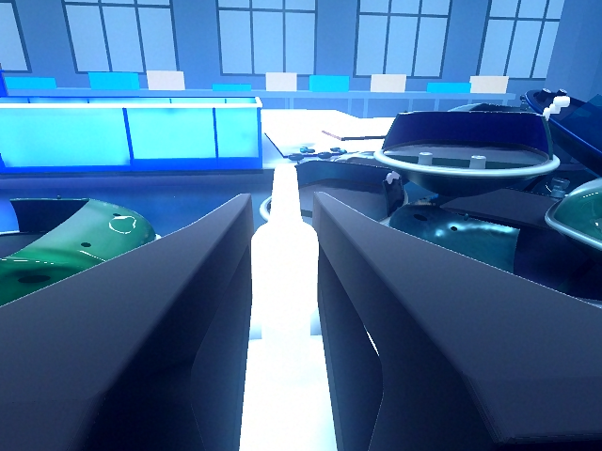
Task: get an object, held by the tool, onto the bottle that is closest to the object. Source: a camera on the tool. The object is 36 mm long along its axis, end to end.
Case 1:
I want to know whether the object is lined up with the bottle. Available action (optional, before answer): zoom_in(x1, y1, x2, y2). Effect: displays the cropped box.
zoom_in(150, 110, 450, 410)
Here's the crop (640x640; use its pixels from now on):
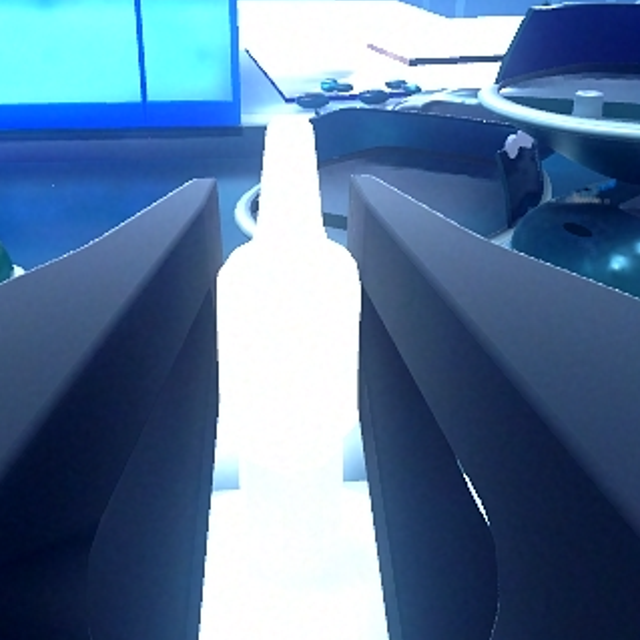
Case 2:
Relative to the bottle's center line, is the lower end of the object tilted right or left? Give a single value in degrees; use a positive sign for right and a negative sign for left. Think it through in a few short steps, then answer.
Lower end at (289, 408)
30 mm back along its center line: (282, 174)
If it were straight, that would be at (288, 171)
The difference has a component of 5.9 px left
At about 9.35 px/mm, that's 5.9 / 9.35 = 0.6 mm
Its top leans asin(0.6 / 30) = 1° that way, so its lower end points right
Answer: 1
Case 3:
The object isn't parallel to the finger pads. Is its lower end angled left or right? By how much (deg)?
1° right
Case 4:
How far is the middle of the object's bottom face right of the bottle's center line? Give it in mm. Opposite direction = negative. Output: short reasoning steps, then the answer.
Lower end at (289, 408), bottle at (289, 439)
Gap along the axis ≈ 4.5 mm
Pushed straight on, it lands at (289, 439)
Its miss has a component of 0.1 px left
Scale that way ≈ 8.07 px/mm
Offset = 0.1 / 8.07 = 0.0 mm
Answer: 0.0
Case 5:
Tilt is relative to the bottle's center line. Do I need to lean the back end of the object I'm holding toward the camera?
No.
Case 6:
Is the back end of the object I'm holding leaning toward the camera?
Yes.
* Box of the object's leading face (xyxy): [219, 370, 359, 454]
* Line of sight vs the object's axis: 55°
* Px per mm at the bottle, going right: 8.1
